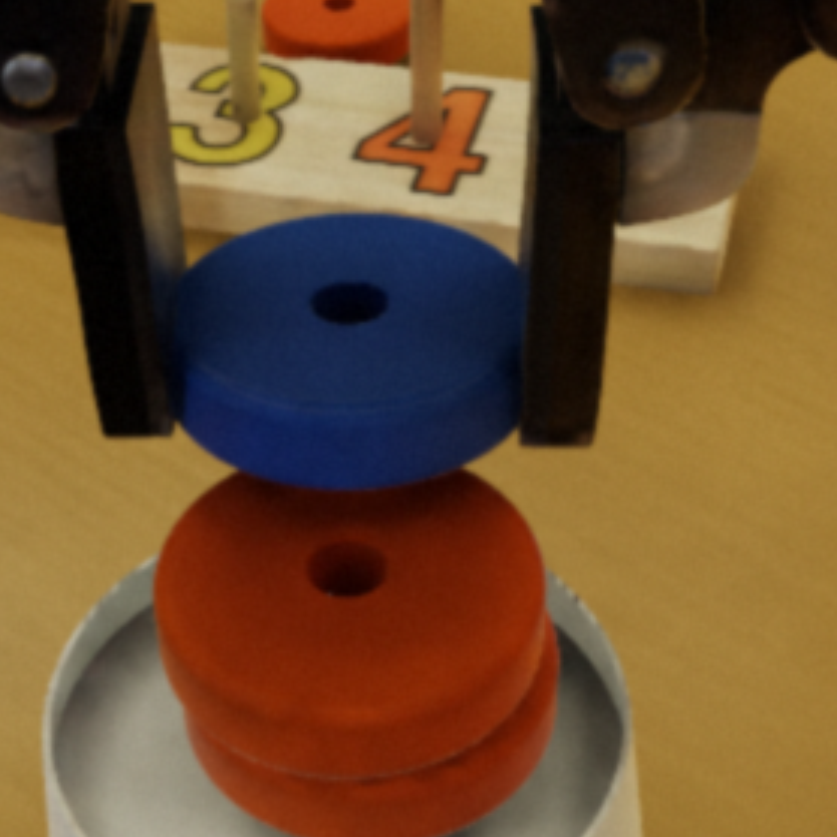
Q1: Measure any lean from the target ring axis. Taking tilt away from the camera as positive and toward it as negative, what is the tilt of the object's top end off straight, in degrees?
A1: +6°

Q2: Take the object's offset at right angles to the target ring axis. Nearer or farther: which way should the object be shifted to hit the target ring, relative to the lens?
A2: Nearer

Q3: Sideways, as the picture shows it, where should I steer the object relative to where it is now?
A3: Further left

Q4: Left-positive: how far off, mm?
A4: -1.2 mm
